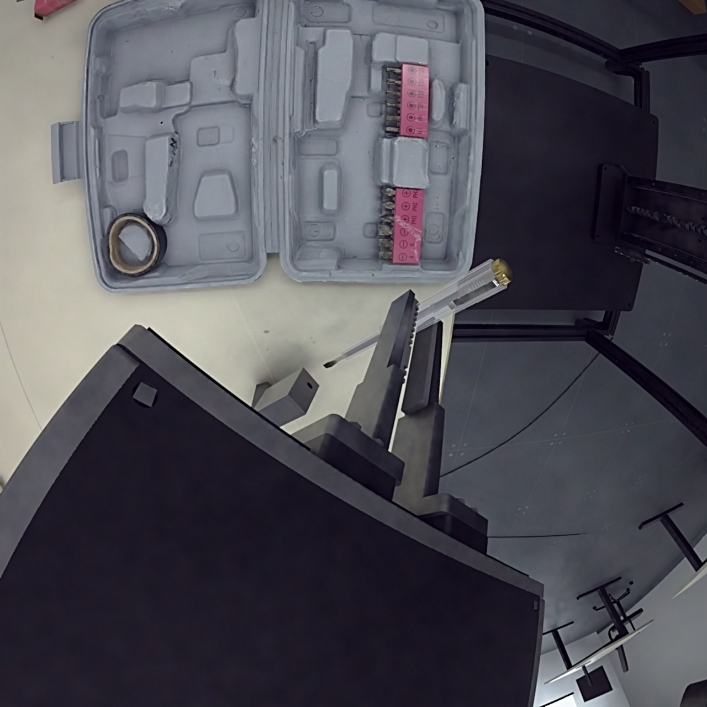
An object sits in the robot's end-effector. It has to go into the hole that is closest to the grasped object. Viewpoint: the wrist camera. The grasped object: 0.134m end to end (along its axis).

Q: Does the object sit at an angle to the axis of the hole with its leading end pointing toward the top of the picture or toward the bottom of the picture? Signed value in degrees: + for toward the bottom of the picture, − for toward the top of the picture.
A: -1.1
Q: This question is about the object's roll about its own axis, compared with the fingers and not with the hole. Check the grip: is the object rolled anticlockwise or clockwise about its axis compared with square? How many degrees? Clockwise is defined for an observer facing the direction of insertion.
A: Hard to tell from this view: somewhere between 49.0 degrees clockwise and 12.0 degrees anticlockwise. A closer look or another angle would help.
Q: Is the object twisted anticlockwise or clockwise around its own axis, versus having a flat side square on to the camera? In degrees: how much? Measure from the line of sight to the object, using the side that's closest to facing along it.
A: Unclear from this view: probably between 24.0 degrees clockwise and 38.0 degrees anticlockwise. I'd look again from closer, or from another side.
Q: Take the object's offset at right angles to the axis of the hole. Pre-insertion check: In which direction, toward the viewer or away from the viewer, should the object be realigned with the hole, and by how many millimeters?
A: Toward the viewer, 3 mm
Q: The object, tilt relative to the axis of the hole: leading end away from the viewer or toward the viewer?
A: away
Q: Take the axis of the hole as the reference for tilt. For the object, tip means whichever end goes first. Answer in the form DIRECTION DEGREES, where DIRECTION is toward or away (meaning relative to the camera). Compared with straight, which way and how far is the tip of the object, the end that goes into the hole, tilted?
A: away 19.5
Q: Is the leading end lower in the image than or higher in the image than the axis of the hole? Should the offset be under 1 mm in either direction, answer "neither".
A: higher
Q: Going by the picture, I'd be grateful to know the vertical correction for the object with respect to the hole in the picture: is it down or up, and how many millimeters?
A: Down, 6 mm
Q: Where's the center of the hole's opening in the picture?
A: [309, 385]
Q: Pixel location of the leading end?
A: [324, 366]
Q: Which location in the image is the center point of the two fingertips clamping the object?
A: [417, 313]
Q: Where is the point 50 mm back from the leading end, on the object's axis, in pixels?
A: [374, 339]
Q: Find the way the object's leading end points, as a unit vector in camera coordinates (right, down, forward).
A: [-0.60, 0.32, 0.74]
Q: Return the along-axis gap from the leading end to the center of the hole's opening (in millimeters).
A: 16 mm
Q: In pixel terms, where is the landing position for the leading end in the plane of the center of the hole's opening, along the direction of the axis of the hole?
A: [307, 376]
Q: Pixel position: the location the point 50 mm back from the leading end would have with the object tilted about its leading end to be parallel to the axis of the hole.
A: [388, 330]
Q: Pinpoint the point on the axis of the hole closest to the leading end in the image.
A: [327, 375]
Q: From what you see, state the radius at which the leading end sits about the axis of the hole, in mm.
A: 7 mm
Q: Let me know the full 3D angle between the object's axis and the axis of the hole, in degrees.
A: 19.5 degrees
